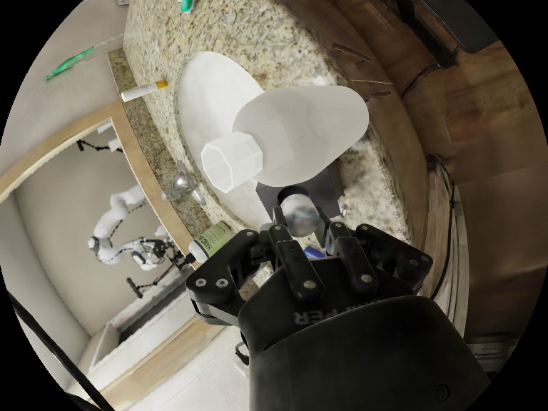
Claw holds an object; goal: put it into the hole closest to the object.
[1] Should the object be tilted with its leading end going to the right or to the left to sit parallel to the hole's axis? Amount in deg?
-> 7 deg right
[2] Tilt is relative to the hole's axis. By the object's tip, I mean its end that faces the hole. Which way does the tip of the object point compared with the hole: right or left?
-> Left
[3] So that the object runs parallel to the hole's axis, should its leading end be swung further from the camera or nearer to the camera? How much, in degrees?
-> 4 deg nearer
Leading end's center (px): [296, 209]
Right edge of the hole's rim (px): [310, 198]
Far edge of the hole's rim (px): [295, 214]
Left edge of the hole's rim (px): [276, 202]
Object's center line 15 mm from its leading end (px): [300, 218]
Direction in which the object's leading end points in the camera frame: [-0.08, -0.43, 0.90]
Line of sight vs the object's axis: 29 deg
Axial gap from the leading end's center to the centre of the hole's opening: 20.4 mm
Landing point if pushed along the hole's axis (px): [295, 198]
